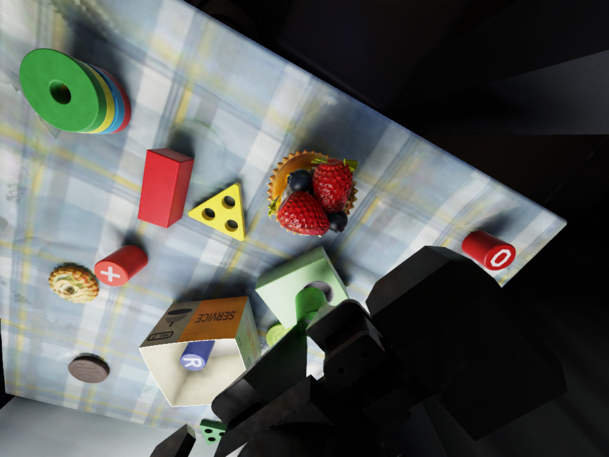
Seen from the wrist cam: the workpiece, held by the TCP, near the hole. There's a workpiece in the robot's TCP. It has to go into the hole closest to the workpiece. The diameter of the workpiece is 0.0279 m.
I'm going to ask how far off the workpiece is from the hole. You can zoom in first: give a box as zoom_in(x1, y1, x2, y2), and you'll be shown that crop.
zoom_in(260, 250, 360, 350)
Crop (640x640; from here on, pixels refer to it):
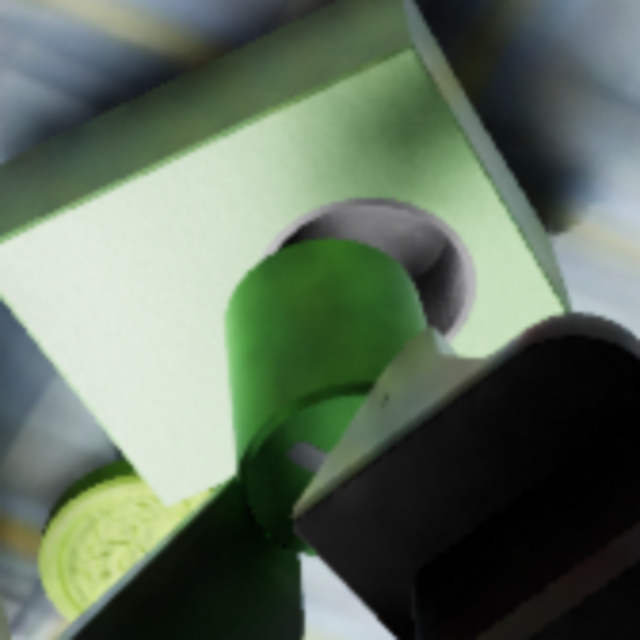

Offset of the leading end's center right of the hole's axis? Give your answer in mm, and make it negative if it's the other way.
-6.8

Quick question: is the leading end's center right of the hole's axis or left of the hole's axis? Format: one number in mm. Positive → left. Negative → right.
6.8

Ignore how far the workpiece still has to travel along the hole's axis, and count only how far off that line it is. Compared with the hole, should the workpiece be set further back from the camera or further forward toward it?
Further back

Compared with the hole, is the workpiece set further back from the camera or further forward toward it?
Further forward

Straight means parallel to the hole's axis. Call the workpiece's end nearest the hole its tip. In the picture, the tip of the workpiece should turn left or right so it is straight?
right

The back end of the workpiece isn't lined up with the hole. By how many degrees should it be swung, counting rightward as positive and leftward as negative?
-4°

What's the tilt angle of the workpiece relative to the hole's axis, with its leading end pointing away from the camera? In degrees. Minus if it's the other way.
1

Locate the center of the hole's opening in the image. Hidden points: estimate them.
x=365, y=290

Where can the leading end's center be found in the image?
x=321, y=316

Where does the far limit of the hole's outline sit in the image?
x=372, y=370

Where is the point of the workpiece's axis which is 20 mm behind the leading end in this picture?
x=341, y=419

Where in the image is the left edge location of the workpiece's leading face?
x=223, y=330

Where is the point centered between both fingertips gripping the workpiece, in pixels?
x=352, y=421

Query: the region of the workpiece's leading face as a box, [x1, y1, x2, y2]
[223, 233, 417, 394]

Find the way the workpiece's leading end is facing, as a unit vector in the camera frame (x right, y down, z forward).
[-0.10, -0.37, 0.93]

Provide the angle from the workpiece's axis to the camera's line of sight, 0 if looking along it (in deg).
40°

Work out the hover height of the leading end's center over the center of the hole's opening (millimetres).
16.0 mm

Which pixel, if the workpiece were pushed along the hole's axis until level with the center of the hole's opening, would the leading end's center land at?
x=316, y=244

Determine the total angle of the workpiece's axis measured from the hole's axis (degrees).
5°
